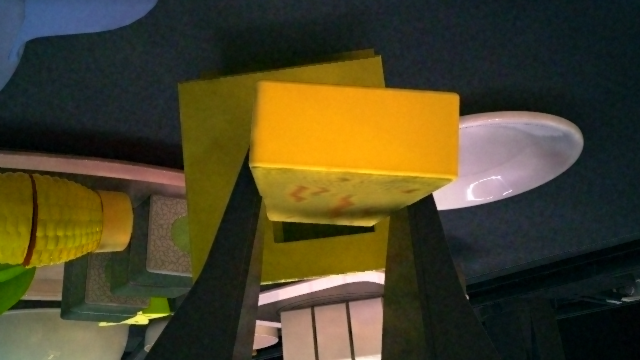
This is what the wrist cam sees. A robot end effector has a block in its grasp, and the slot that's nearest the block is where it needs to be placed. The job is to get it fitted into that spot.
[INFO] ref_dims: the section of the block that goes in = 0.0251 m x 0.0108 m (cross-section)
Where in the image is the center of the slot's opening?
(322, 213)
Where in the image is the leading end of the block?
(321, 201)
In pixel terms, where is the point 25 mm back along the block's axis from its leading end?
(328, 187)
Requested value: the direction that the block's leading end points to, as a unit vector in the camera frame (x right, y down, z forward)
[-0.05, 0.15, 0.99]
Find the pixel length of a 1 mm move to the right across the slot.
3.8
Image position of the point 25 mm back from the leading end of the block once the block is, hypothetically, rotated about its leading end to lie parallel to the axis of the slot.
(312, 185)
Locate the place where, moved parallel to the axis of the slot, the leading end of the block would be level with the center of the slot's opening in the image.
(324, 207)
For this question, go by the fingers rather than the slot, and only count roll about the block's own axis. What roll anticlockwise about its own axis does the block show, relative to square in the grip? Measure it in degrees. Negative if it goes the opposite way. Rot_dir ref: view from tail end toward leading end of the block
1
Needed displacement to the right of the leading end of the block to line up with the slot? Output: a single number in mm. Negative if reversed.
-0.5
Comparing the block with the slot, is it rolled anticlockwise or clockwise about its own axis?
clockwise
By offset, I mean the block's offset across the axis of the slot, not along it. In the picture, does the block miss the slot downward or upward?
It misses upward in the picture.
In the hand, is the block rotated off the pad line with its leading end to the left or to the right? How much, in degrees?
0°
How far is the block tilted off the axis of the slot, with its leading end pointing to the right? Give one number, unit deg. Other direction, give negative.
-7
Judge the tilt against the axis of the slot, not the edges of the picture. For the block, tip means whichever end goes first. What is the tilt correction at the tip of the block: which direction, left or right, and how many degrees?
Right, 7°
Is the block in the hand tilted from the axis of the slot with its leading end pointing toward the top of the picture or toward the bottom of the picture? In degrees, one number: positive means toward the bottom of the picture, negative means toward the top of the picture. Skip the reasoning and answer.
-1
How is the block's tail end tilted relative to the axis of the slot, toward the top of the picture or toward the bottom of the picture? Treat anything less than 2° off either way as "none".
none
